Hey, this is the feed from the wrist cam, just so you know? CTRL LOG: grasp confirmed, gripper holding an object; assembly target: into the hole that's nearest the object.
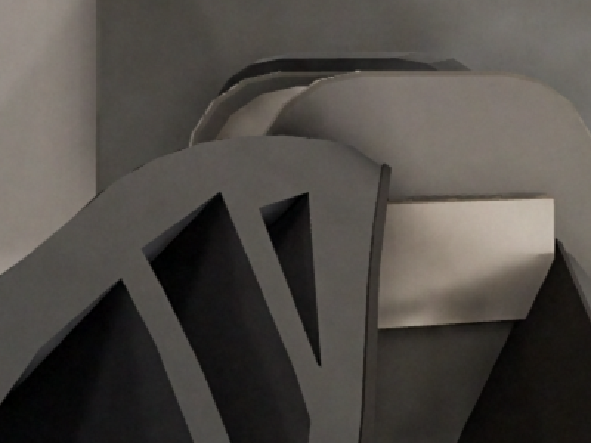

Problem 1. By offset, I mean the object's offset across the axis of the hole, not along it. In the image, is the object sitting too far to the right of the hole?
No
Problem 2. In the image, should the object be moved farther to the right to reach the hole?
Yes
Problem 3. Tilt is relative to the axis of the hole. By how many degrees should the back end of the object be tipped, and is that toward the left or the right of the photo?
11°, toward the left.
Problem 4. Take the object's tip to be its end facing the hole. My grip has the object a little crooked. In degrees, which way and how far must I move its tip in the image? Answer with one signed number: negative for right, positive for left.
-11°
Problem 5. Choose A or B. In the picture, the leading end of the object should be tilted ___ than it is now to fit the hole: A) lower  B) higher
A
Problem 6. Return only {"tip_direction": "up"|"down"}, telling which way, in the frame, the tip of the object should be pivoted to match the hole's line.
{"tip_direction": "down"}
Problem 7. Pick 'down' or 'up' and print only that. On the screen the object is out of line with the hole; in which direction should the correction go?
up
